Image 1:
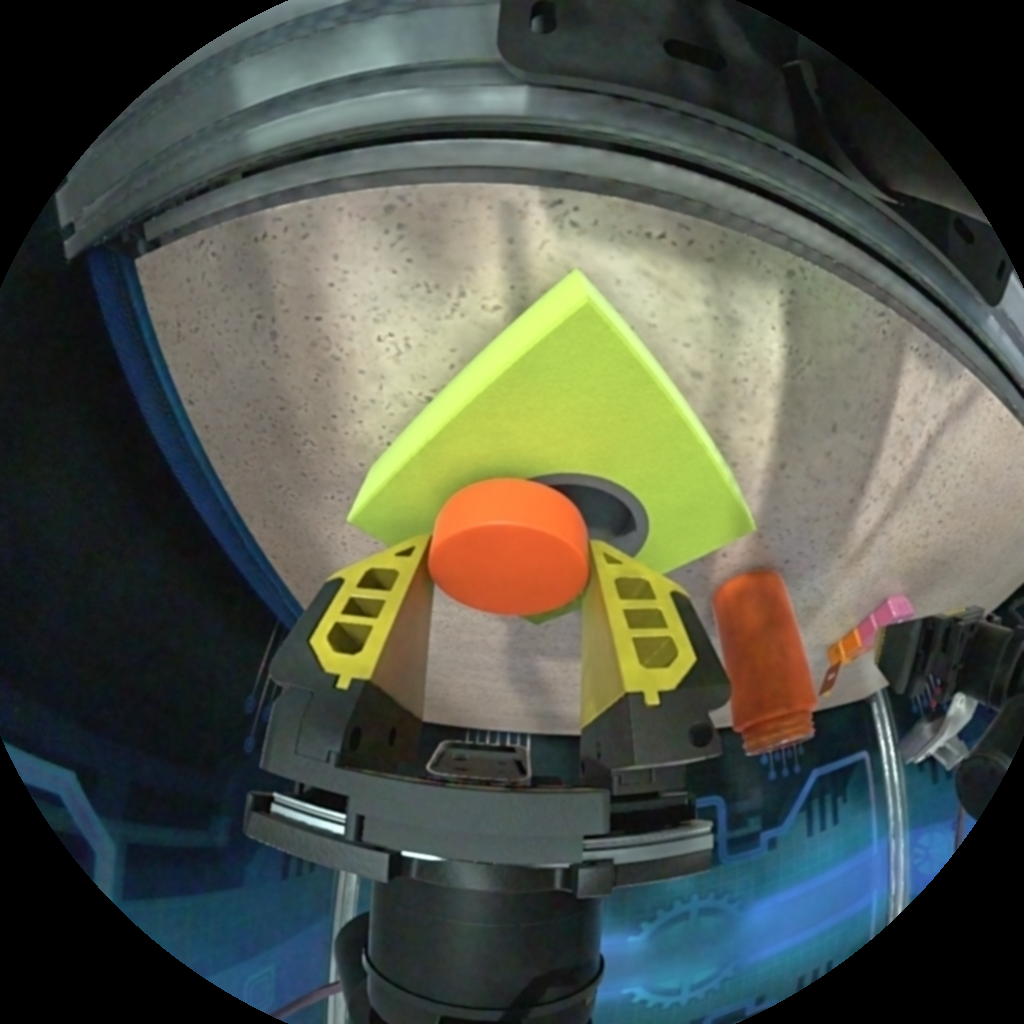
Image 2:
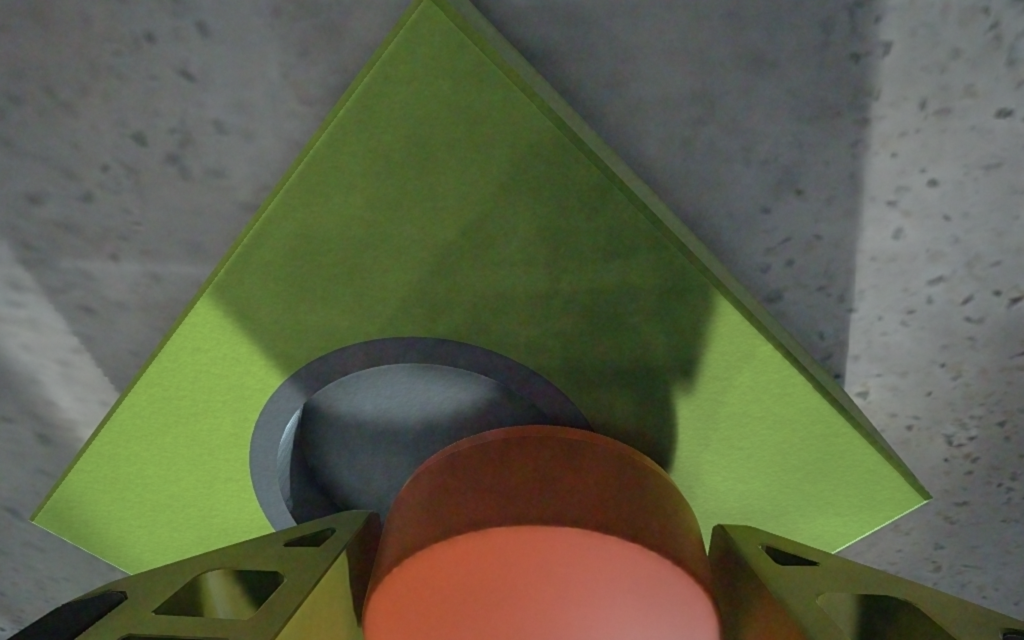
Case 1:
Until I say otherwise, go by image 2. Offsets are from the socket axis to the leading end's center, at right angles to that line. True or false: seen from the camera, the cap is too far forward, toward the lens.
False
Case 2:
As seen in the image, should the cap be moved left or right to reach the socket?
Left
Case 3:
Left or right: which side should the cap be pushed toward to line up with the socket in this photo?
left
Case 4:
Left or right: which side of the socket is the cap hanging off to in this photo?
right
